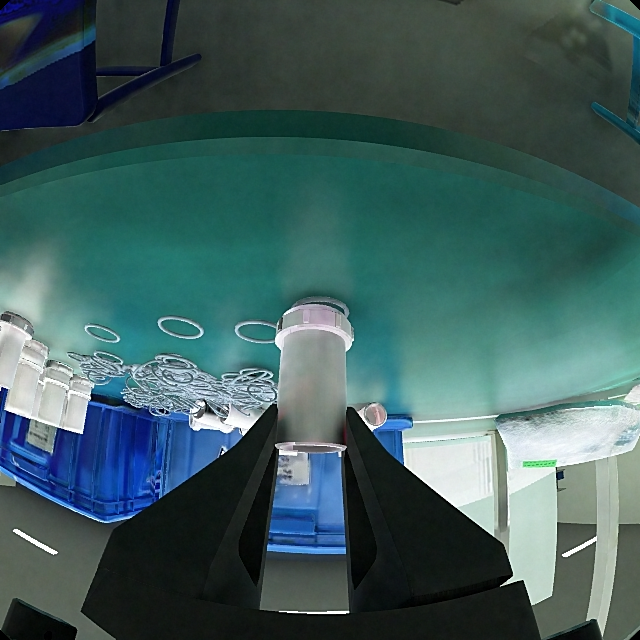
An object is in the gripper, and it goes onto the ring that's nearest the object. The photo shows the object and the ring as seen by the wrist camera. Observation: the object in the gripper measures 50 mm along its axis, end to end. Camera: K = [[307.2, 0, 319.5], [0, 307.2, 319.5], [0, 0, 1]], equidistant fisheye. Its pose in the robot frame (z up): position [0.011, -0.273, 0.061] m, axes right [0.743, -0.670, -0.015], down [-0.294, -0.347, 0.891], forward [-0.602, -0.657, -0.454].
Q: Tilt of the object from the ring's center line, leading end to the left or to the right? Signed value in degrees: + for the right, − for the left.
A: 0
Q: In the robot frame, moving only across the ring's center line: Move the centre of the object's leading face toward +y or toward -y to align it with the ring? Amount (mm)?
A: -y, 1.5 mm
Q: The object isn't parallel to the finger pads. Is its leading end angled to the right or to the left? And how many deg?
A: Left, 1°
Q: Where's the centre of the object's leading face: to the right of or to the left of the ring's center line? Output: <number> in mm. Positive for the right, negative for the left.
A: -2.0
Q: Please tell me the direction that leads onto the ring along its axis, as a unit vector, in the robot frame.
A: [0.00, 0.00, -1.00]
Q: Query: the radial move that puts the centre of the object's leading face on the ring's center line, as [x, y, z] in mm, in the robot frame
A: [1.4, -1.5, 0.0]
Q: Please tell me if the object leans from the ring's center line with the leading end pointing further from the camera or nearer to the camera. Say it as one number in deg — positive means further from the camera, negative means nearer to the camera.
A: +4
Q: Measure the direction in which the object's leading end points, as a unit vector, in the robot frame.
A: [-0.05, -0.06, -1.00]
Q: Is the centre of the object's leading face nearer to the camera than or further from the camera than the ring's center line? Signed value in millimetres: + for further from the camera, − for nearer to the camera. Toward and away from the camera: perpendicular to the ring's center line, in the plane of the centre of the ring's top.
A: -0.1
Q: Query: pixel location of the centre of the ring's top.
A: (319, 314)
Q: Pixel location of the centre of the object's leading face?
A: (314, 321)
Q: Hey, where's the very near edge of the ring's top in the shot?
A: (319, 299)
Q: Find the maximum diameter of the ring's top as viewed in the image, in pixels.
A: 59 px
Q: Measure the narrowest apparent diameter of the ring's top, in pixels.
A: 28 px
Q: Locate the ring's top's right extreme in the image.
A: (349, 315)
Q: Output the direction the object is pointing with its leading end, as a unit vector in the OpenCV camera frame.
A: [0.02, -0.85, 0.52]
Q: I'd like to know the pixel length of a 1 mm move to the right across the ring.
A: 2.5
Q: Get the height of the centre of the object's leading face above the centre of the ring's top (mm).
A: 3.2 mm
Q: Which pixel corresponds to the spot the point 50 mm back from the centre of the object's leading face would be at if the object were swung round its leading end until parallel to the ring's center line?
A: (311, 449)
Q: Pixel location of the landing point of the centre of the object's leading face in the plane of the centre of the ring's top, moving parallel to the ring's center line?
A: (314, 314)
